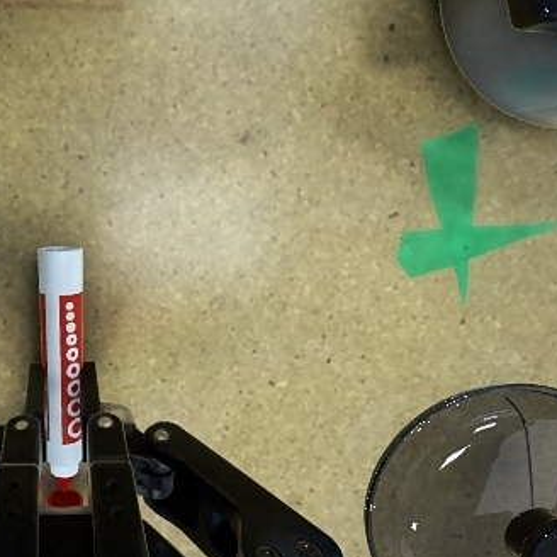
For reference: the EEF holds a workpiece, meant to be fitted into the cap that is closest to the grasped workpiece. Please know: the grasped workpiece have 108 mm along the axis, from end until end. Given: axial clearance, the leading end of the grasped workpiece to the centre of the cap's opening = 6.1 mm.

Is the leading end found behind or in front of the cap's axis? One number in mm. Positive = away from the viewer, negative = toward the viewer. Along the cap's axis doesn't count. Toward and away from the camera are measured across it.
-1.6
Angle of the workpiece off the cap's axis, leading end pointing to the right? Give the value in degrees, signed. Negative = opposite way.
0
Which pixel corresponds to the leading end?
[64, 489]
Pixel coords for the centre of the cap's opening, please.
[65, 499]
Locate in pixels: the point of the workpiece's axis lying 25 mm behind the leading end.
[63, 437]
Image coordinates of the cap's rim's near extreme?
[65, 509]
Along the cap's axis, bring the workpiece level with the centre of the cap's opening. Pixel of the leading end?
[65, 502]
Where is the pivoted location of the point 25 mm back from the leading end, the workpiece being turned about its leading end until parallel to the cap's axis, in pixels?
[63, 437]
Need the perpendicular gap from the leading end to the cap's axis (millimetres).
1.6 mm
